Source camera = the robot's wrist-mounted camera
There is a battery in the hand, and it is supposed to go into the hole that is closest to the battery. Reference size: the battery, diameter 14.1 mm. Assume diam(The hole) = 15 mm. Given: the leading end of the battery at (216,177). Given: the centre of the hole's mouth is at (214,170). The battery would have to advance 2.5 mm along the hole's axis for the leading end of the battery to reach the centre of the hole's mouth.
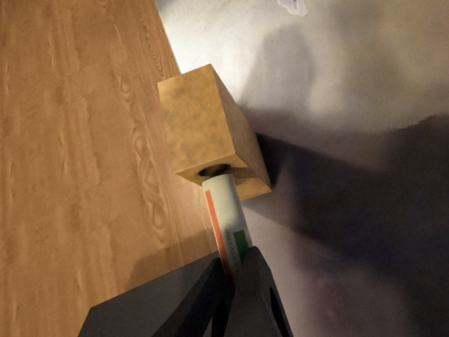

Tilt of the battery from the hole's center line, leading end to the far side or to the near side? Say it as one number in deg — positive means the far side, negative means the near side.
-3
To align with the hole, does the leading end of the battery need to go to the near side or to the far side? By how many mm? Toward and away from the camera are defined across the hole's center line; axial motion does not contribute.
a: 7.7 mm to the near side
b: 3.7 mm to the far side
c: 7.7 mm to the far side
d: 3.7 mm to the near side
d
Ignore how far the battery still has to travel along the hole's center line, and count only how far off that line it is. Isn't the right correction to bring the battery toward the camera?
Yes
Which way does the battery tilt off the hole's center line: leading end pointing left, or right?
left
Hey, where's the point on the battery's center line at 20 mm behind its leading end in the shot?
(229,223)
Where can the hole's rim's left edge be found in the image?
(197,174)
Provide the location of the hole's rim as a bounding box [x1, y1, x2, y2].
[197, 163, 230, 176]
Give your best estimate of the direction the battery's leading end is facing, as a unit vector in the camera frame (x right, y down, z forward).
[-0.27, -0.86, 0.43]
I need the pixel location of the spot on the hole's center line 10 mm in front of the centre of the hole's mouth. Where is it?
(219,192)
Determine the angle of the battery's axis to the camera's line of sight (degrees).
79
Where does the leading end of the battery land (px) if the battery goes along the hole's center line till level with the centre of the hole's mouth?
(215,172)
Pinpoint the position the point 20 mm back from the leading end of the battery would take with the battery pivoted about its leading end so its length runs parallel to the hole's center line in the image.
(227,224)
